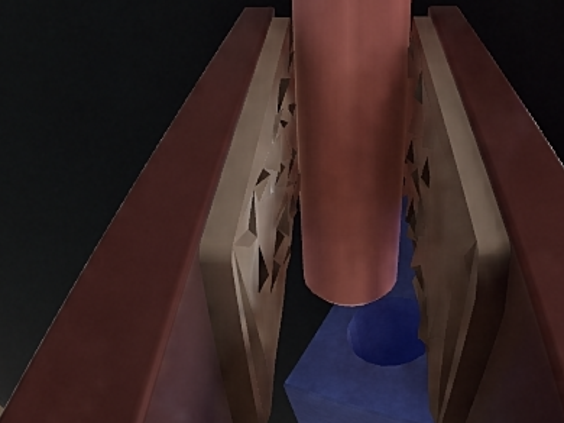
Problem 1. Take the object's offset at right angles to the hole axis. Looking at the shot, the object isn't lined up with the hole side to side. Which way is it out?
Left

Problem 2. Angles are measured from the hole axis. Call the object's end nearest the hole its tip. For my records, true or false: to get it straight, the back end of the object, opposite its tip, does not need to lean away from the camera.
True

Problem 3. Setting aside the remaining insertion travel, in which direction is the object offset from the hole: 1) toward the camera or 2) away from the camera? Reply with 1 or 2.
1

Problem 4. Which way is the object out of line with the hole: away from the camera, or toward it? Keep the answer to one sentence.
It is out of line toward the camera.

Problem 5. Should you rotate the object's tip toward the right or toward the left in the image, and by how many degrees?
Toward the right, 8.3°
